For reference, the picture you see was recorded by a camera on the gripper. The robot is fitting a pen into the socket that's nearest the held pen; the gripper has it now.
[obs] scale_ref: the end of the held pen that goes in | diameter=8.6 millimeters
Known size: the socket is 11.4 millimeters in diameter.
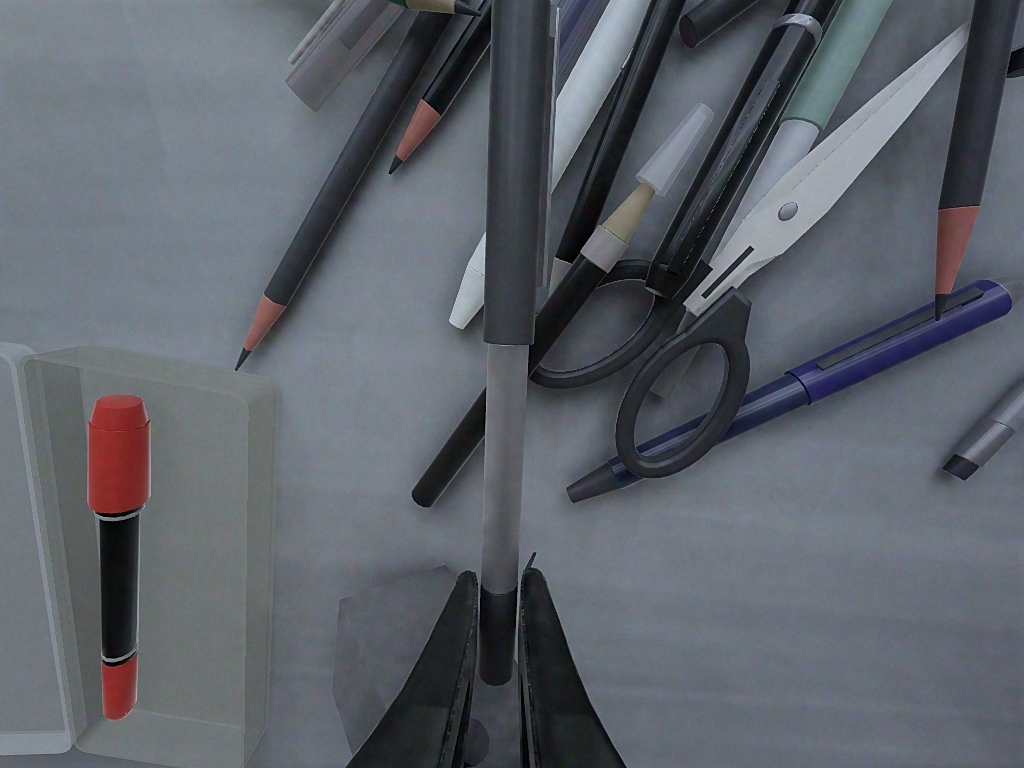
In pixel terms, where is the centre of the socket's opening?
(466, 741)
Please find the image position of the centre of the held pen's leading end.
(496, 670)
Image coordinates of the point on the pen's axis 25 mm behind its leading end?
(499, 576)
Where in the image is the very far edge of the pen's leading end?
(499, 655)
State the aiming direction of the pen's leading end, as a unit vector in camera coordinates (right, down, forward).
[-0.04, 0.98, 0.20]
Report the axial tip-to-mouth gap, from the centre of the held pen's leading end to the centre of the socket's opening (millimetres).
20.7 mm
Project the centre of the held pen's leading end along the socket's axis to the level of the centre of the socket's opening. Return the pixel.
(482, 733)
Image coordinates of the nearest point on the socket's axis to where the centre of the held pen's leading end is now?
(480, 677)
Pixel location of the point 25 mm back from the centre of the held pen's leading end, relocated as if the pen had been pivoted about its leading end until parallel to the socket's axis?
(515, 584)
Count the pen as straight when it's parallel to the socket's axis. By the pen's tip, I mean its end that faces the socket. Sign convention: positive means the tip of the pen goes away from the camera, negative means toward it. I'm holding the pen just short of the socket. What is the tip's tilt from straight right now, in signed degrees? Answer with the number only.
-4
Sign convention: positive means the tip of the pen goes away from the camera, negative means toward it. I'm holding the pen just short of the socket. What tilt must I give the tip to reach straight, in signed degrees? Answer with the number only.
4
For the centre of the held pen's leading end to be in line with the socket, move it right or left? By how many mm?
left, 3.3 mm
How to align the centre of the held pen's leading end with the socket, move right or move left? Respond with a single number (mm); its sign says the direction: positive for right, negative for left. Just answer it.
-3.3
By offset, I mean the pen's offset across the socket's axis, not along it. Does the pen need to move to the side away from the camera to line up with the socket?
No
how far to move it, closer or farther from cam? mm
closer, 2.7 mm
